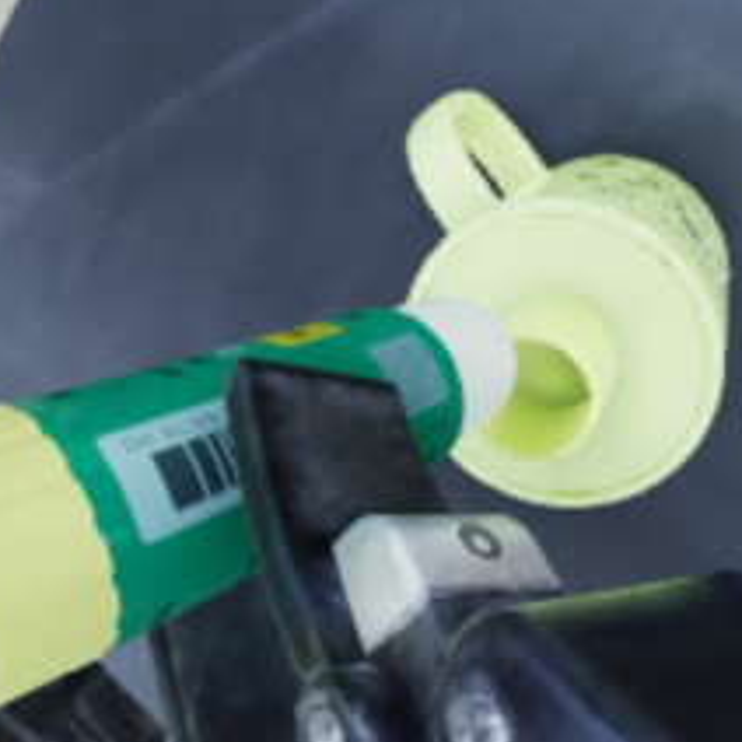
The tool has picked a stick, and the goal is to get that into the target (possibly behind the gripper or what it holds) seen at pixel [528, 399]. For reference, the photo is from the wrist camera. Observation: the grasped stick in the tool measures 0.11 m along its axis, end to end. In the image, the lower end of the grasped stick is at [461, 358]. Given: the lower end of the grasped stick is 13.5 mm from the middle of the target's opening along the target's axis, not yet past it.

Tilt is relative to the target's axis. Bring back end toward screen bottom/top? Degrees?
Toward screen bottom, 4°
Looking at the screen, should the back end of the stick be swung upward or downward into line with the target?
downward
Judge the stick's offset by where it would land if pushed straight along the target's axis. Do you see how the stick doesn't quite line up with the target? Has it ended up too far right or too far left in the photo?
It's ended up too far left.
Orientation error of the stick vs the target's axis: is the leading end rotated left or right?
Right
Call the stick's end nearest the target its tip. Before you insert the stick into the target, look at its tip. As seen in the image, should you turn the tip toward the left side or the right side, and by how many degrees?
The left side, 11 degrees
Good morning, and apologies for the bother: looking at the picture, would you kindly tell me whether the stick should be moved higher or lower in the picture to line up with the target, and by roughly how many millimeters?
Lower, by 13 mm
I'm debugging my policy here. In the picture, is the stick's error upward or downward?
Upward
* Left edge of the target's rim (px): [466, 391]
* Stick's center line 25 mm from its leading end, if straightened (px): [413, 406]
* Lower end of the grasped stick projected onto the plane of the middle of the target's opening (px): [482, 337]
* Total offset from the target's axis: 17 mm
